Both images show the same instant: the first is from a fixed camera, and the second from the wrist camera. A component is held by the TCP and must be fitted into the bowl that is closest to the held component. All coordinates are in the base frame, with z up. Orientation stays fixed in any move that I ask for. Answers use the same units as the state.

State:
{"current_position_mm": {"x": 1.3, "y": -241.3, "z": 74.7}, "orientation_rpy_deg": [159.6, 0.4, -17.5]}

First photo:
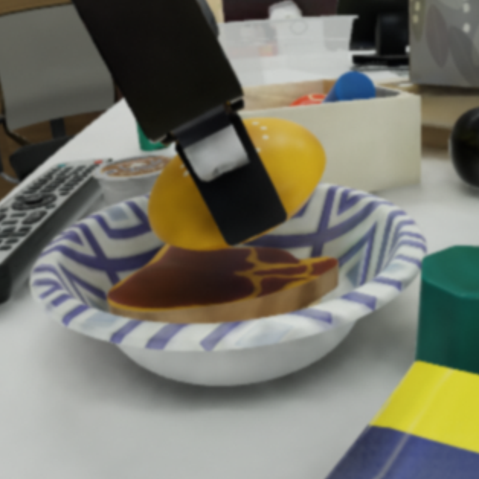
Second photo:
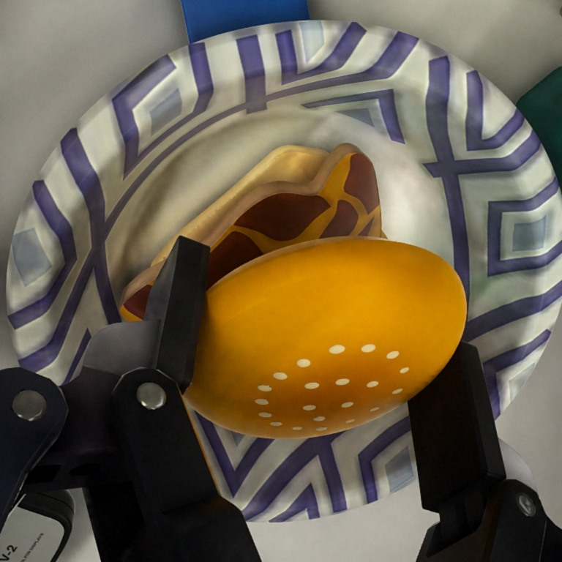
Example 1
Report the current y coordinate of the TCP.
-241.3 mm
